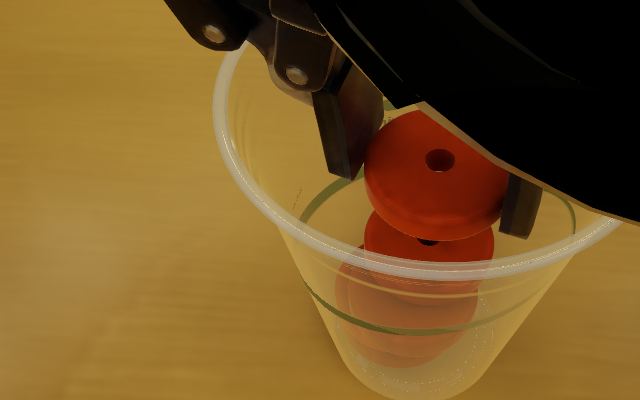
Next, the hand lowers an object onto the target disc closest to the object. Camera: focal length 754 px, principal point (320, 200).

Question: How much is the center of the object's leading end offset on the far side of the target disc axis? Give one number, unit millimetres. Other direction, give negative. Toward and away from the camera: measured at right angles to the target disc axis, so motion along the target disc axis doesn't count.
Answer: -3
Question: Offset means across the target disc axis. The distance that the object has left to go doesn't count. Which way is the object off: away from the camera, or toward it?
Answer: toward
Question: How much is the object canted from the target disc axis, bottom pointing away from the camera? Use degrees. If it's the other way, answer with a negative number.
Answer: +1
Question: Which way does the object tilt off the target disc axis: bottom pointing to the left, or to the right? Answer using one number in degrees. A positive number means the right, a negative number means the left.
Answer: 0
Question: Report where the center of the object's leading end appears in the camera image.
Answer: (437, 182)
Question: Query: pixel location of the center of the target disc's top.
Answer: (429, 234)
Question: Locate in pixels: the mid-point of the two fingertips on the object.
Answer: (438, 174)
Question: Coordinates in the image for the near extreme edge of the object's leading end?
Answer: (431, 243)
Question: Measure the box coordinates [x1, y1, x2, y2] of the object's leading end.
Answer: [364, 128, 512, 243]
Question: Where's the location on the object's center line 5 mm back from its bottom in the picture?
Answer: (439, 170)
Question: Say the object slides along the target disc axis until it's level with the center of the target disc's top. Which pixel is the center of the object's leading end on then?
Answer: (430, 244)
